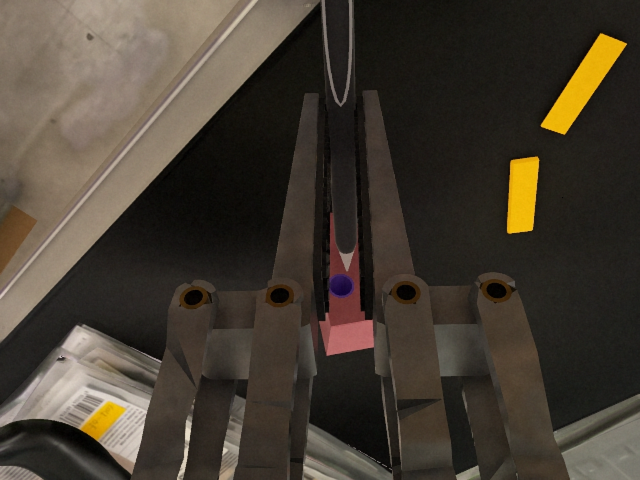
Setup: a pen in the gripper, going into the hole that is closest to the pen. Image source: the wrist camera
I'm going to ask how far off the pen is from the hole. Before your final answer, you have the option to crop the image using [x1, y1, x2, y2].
[290, 230, 400, 340]
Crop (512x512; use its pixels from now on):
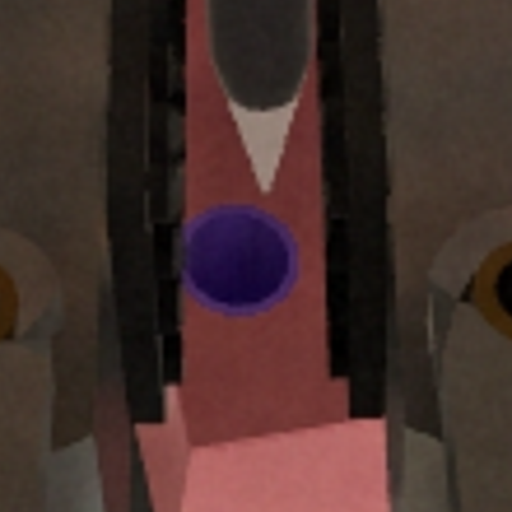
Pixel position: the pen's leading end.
(266, 189)
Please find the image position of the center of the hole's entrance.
(237, 259)
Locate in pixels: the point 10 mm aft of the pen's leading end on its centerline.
(263, 118)
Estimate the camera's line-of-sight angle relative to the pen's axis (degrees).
39
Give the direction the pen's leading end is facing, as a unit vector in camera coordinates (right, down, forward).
[0.06, 0.68, 0.73]
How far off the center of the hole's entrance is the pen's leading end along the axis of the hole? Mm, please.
17.4 mm
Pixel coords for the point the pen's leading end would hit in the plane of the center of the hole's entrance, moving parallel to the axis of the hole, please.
(250, 277)
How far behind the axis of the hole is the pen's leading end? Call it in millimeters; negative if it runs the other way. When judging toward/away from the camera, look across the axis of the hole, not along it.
-1.7
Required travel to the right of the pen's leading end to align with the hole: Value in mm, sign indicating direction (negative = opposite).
-1.6
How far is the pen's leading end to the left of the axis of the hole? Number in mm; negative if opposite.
-1.6
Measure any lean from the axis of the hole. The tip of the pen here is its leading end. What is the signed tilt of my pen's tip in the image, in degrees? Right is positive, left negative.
8°
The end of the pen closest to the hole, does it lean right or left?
It leans right.
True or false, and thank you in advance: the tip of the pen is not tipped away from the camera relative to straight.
True
